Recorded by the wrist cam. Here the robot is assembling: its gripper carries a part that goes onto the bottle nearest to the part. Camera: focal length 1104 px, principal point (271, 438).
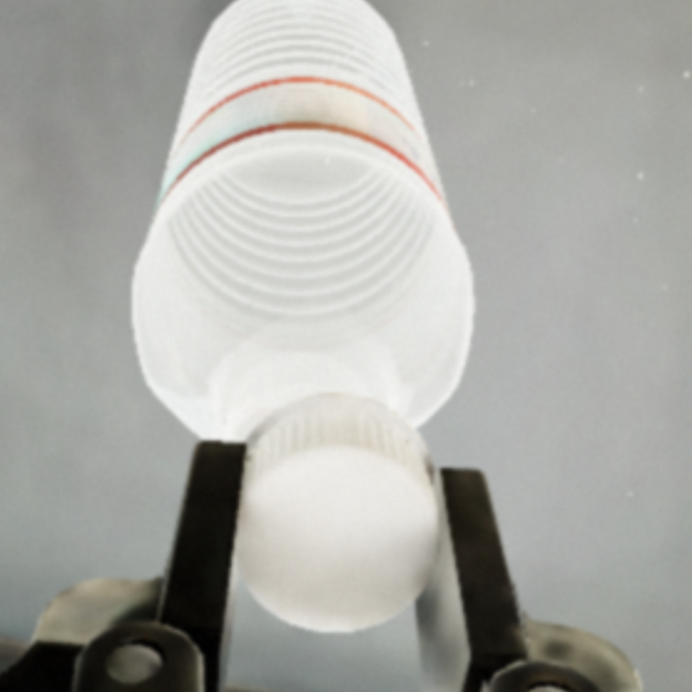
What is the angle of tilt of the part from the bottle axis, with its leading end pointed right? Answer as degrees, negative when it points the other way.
-1

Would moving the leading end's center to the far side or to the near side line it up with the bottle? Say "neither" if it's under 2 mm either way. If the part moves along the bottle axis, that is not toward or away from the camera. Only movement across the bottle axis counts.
Far side

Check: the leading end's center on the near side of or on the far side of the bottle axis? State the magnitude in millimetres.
2 mm to the near side

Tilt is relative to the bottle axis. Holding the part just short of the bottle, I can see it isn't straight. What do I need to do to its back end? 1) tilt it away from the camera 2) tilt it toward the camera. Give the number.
1

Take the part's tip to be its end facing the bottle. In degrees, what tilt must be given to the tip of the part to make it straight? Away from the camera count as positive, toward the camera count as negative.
-11°

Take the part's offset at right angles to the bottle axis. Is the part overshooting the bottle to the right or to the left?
right

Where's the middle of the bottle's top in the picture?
(300, 467)

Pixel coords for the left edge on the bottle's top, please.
(221, 467)

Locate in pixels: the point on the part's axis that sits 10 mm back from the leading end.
(334, 521)

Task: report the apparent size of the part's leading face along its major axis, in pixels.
205

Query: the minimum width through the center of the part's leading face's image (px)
185

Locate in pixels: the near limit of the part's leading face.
(332, 391)

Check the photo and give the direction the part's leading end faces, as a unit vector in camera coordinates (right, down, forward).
[0.02, -0.38, 0.93]

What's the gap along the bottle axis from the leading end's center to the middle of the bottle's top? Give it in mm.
8 mm

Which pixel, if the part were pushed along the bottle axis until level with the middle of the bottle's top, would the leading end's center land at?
(331, 452)

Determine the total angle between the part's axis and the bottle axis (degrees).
11
